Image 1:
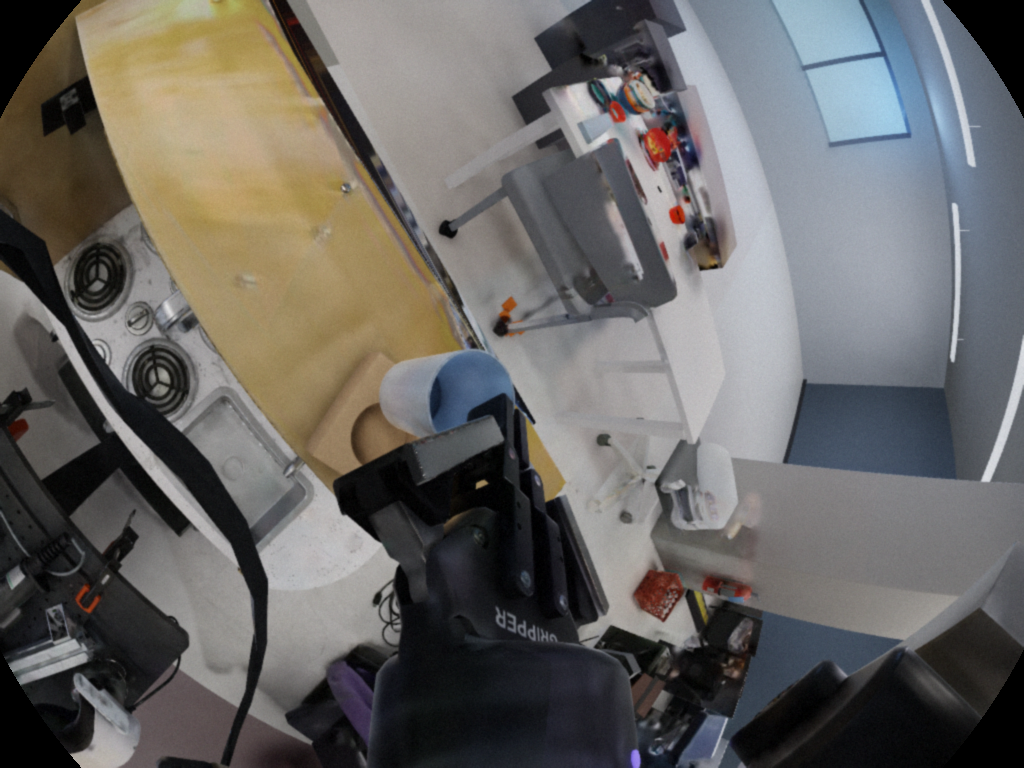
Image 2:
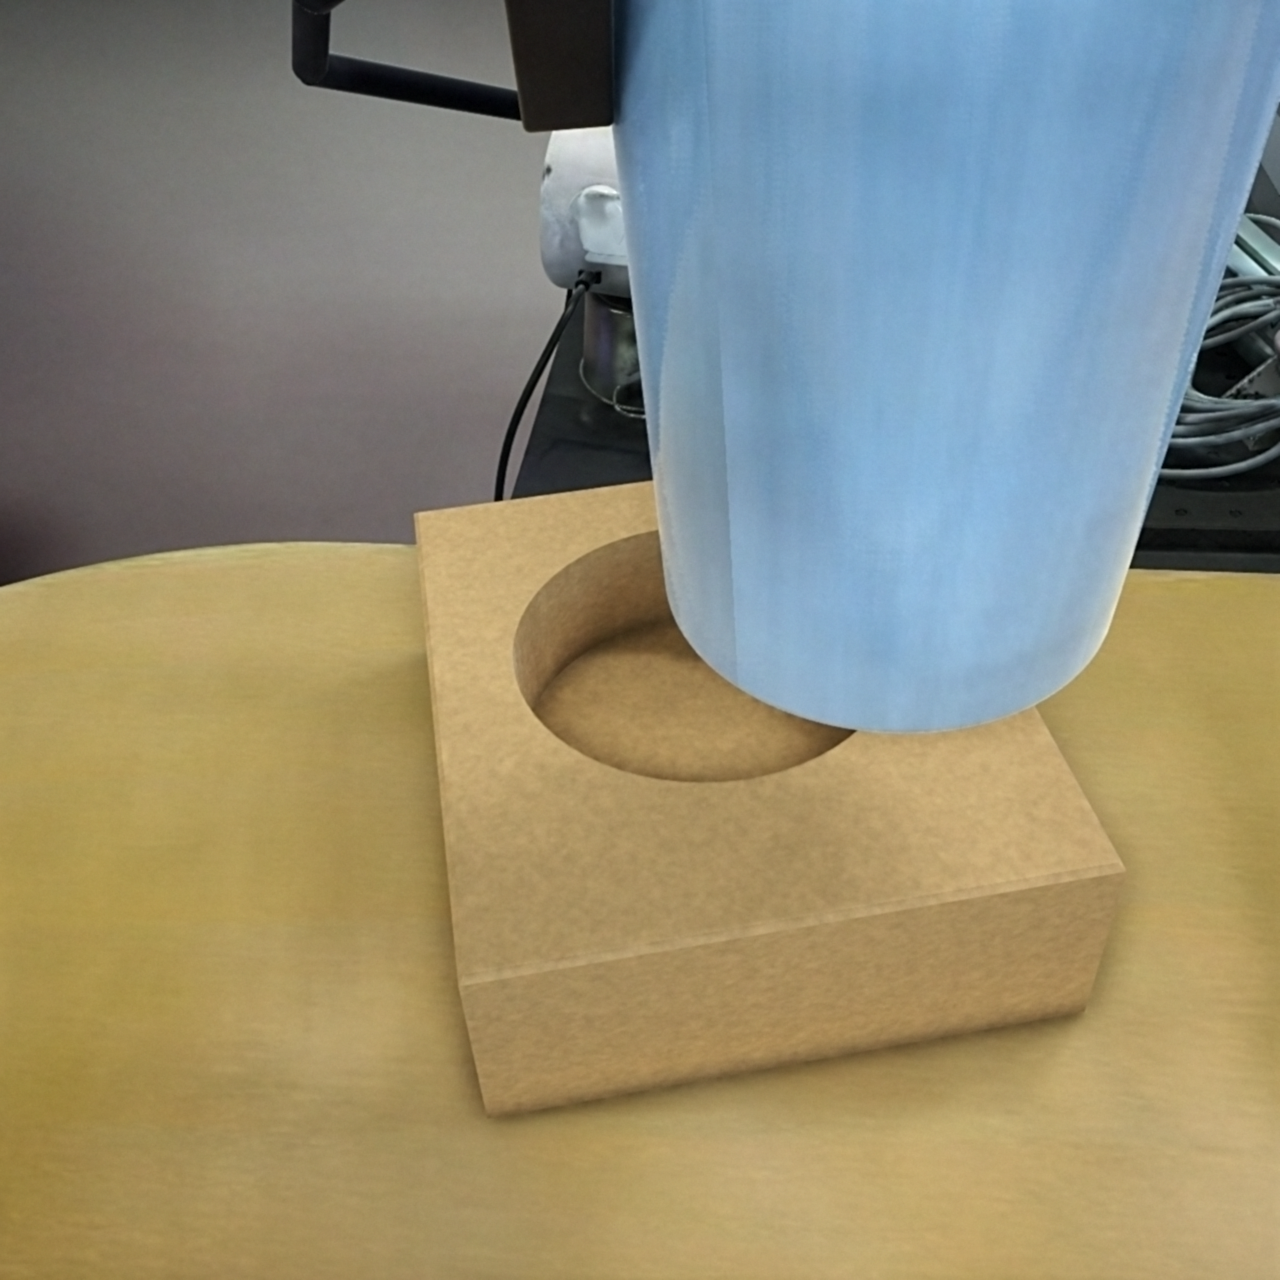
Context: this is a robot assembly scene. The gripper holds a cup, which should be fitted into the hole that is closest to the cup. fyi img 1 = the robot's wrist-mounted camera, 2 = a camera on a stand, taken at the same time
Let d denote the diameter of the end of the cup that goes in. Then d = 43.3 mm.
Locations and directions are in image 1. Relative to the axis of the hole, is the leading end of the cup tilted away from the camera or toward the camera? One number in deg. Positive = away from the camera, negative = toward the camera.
-0.6
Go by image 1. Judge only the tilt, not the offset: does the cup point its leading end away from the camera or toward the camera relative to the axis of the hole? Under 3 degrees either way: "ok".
ok
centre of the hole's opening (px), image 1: (384, 437)
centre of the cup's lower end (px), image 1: (411, 395)
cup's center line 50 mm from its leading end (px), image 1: (456, 400)
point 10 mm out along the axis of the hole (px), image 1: (390, 440)
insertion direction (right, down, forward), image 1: [-0.64, -0.03, 0.77]
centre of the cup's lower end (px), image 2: (884, 581)
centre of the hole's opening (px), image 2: (703, 641)
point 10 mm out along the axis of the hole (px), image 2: (702, 577)
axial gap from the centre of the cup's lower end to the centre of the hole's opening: 29 mm
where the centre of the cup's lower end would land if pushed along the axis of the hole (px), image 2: (864, 784)
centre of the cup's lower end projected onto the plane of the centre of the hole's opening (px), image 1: (392, 393)
